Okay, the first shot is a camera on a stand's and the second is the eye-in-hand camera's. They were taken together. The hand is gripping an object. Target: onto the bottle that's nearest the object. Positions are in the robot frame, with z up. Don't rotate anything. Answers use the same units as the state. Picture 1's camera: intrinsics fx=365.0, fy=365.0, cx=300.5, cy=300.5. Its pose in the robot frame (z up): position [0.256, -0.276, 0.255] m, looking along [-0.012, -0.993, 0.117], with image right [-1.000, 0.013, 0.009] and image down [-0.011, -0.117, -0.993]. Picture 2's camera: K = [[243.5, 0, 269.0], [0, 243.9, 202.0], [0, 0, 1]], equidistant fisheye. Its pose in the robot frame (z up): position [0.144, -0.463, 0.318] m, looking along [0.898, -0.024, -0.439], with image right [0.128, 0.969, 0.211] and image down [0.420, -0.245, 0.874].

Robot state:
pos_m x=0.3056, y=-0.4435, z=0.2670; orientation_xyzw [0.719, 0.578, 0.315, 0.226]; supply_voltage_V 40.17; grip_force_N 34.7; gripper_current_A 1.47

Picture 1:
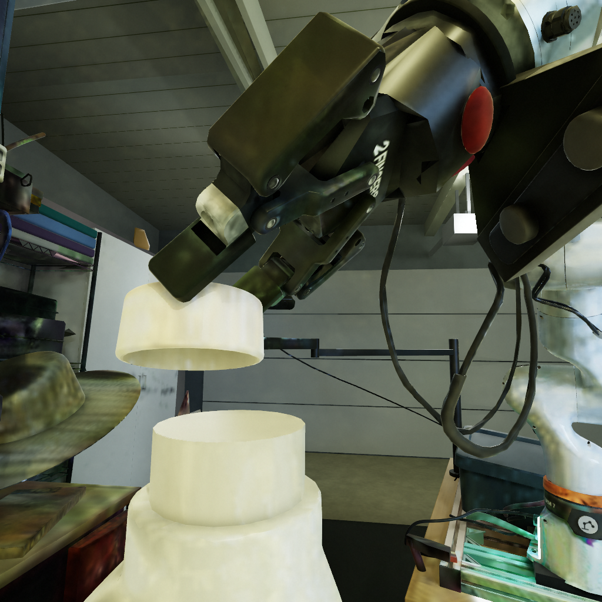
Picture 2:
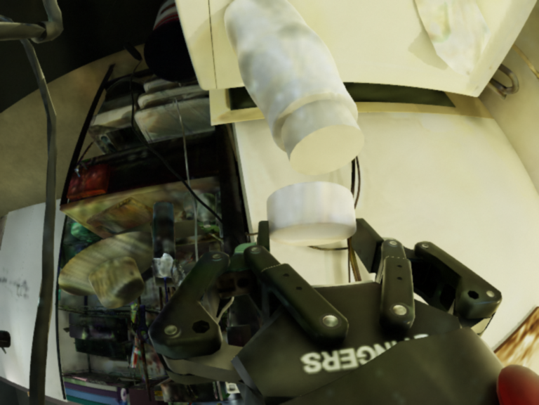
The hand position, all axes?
x=0.3056, y=-0.4435, z=0.2670
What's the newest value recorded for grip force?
34.7 N
